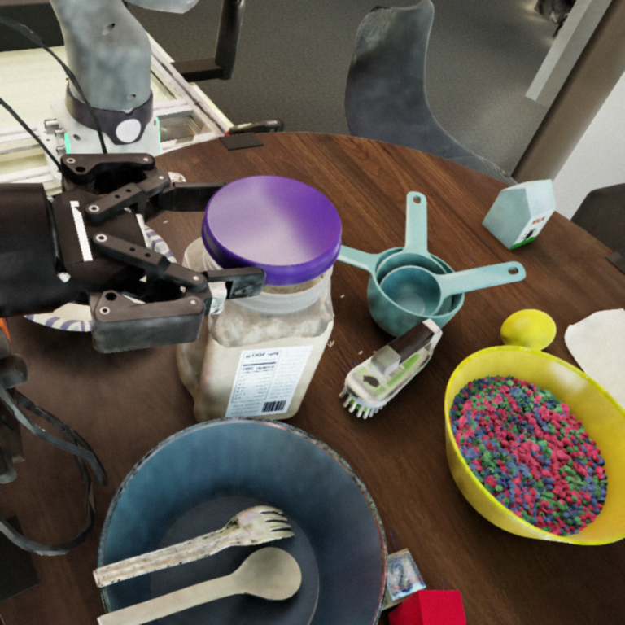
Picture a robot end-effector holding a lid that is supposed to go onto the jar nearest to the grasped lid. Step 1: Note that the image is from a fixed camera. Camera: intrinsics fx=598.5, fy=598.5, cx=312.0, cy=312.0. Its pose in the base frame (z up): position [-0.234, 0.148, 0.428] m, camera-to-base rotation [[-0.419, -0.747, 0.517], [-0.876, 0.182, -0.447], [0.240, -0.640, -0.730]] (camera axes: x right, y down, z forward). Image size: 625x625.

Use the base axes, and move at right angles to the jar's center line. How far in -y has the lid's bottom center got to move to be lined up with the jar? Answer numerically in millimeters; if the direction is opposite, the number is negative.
-2

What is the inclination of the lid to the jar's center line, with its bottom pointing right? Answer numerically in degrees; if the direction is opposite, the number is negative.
5

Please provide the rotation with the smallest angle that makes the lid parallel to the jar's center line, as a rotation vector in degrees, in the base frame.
[6, -1, 0]

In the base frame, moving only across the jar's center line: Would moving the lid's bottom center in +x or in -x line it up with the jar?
-x

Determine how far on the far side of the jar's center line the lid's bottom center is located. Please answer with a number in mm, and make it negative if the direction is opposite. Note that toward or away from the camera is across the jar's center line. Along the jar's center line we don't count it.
6

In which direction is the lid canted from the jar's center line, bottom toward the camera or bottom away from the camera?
Away

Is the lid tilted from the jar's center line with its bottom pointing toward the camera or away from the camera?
Away

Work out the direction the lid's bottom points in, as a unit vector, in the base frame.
[-0.01, -0.10, -1.00]

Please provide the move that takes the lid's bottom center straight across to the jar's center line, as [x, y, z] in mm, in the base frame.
[-5.6, 1.5, 0.0]
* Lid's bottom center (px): [272, 233]
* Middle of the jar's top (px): [271, 248]
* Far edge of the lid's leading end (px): [283, 190]
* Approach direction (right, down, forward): [-0.24, 0.64, 0.73]
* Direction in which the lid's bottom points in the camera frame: [-0.15, 0.63, 0.76]
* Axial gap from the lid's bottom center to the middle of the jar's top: 8 mm
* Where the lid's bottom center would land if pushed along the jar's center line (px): [270, 242]
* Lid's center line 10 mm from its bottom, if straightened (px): [275, 222]
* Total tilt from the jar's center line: 6°
